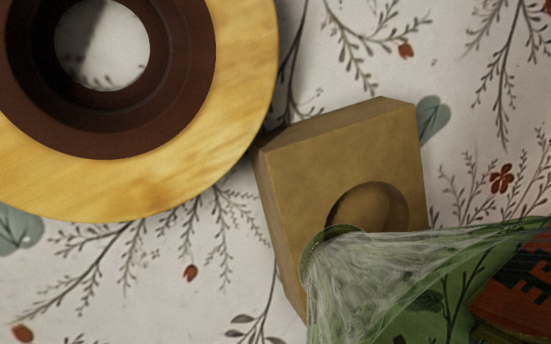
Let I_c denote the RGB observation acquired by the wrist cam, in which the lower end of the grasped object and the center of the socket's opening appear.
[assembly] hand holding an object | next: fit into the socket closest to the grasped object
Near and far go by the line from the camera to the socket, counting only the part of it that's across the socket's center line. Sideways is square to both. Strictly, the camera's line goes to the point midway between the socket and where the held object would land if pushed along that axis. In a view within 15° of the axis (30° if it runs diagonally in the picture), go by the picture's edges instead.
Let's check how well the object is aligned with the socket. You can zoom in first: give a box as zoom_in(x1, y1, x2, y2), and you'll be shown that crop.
zoom_in(210, 94, 460, 344)
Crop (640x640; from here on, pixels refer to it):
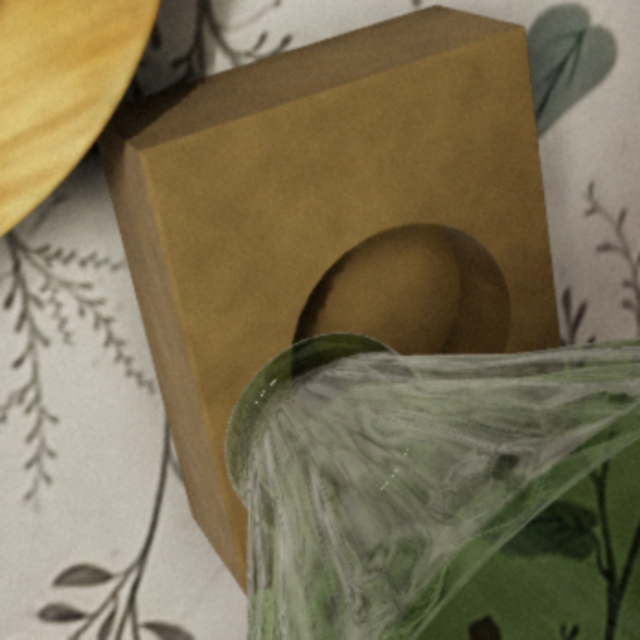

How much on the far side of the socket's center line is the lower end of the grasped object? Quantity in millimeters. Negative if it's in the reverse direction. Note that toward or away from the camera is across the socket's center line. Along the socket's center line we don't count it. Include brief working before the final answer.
Leading end at (322, 430), socket at (404, 341)
Gap along the axis ≈ 5.3 mm
Pushed straight in, it lands at (305, 413)
Its miss has a component of 26.8 px toward the camera
Scale that way ≈ 5.63 px/mm
Offset = 26.8 / 5.63 = 4.8 mm
Answer: -4.8
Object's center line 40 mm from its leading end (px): (484, 592)
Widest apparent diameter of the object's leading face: 214 px
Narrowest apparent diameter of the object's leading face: 173 px
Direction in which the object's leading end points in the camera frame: [-0.33, -0.27, 0.91]
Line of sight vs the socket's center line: 38°
